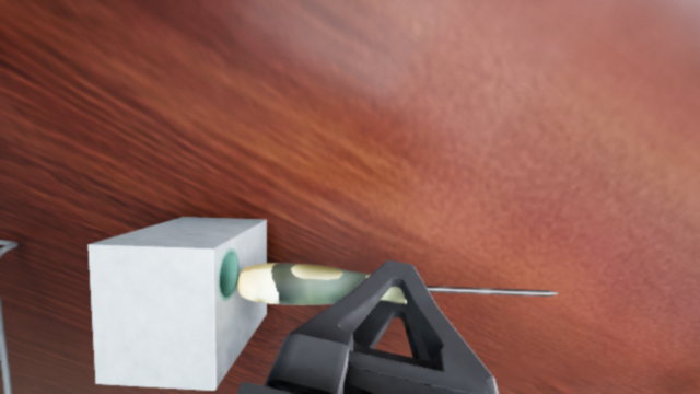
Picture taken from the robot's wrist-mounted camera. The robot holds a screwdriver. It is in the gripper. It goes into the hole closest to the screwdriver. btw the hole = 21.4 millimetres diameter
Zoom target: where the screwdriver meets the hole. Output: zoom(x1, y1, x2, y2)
zoom(160, 150, 390, 380)
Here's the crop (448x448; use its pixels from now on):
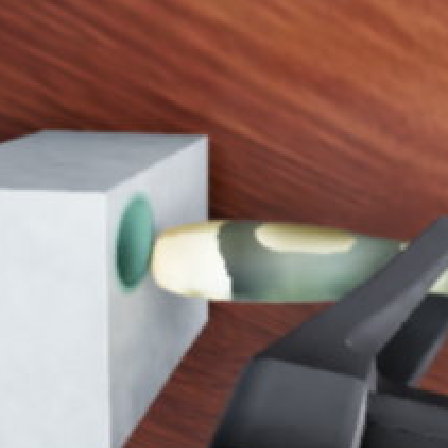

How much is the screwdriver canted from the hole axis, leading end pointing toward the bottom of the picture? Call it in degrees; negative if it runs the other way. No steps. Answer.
0

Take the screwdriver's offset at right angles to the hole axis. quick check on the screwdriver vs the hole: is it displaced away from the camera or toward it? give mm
away from the camera, 12.8 mm

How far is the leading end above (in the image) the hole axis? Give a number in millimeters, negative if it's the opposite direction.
-3.6

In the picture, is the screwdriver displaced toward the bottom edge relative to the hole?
Yes

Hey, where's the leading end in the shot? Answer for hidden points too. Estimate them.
[156, 257]

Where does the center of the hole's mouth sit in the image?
[135, 242]

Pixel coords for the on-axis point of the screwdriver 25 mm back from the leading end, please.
[250, 260]

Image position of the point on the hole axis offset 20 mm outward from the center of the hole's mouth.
[215, 245]

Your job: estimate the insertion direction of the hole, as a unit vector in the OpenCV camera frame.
[-1.00, -0.03, 0.05]

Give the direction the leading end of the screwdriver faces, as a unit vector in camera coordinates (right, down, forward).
[-1.00, -0.02, 0.04]

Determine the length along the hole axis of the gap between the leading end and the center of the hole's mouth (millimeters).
1.1 mm

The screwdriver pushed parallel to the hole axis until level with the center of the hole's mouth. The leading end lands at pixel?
[152, 257]
